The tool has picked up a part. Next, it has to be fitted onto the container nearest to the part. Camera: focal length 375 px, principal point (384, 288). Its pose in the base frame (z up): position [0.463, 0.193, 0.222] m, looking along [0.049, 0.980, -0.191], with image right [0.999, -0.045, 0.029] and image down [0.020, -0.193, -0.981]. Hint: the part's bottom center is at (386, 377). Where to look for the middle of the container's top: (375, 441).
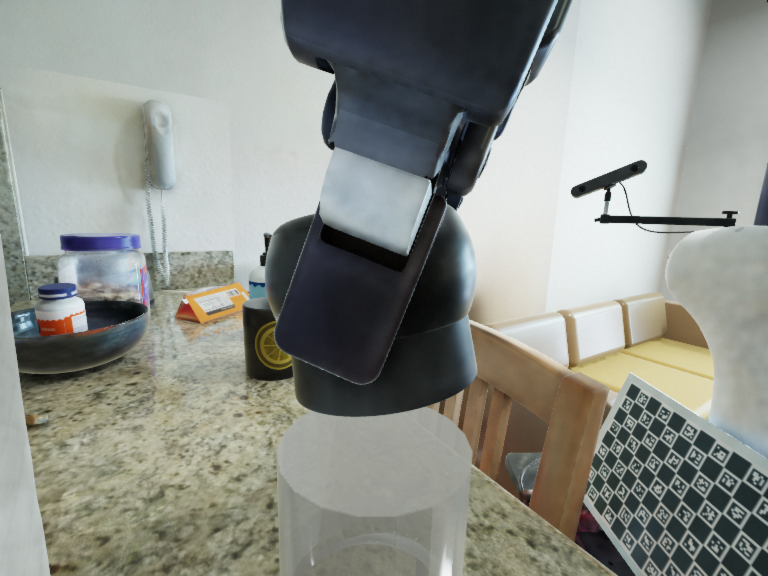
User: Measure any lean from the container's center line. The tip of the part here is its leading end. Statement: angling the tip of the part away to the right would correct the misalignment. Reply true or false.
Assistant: false
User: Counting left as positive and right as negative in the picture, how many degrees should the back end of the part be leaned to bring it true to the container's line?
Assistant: -9.5°
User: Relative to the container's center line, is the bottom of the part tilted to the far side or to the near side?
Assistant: Near side
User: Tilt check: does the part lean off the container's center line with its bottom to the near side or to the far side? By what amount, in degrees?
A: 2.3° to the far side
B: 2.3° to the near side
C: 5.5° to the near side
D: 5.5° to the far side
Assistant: C
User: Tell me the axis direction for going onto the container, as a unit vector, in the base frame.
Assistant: [0.00, 0.00, -1.00]
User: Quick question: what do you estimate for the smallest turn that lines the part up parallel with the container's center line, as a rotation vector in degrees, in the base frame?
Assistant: [6, 9, 0]
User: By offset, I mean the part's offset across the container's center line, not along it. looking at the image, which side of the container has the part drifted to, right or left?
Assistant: right
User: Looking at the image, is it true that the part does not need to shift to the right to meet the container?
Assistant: Yes
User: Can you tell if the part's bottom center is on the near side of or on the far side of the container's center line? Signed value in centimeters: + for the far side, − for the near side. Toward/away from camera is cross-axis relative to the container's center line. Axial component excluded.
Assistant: 1.94
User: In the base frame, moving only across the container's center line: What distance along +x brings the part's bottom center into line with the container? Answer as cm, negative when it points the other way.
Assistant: -0.31
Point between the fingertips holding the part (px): (352, 340)
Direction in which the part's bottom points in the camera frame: [0.14, 0.99, 0.09]
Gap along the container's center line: 0.66 cm
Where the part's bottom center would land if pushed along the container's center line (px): (385, 399)
